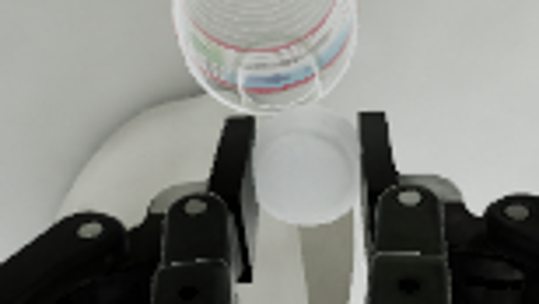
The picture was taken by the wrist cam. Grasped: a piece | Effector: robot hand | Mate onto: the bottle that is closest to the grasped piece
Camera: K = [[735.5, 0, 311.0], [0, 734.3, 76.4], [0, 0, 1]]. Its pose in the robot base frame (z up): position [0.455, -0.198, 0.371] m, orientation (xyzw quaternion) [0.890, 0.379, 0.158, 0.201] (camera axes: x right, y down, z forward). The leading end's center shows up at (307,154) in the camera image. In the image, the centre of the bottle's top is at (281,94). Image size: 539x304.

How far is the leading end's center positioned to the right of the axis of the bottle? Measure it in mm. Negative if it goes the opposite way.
3.5

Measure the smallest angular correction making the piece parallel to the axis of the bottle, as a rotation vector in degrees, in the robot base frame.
[-3, 8, 0]

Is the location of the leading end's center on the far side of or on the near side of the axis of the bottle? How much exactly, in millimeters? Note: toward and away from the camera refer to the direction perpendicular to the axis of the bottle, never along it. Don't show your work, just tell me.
Far side, 2.7 mm

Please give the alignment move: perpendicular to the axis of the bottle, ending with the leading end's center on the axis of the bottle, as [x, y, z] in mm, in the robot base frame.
[-4.2, -1.4, 0.0]

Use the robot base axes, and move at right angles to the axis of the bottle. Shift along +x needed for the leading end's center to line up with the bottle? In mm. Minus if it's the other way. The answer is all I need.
-4.2

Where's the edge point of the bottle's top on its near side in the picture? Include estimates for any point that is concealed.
(274,59)

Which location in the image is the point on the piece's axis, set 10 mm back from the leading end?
(307,176)

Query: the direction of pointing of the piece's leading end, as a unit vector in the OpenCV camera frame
[0.00, -0.42, 0.91]

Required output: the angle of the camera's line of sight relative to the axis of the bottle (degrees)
30 degrees

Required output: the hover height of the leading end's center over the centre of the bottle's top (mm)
26.9 mm

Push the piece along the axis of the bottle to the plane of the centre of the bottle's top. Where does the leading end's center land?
(295,100)

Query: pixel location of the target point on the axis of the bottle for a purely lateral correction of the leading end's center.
(291,148)

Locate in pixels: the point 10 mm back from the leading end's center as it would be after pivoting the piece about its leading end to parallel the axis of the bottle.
(312,178)

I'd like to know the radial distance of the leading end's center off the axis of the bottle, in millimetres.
4.5 mm
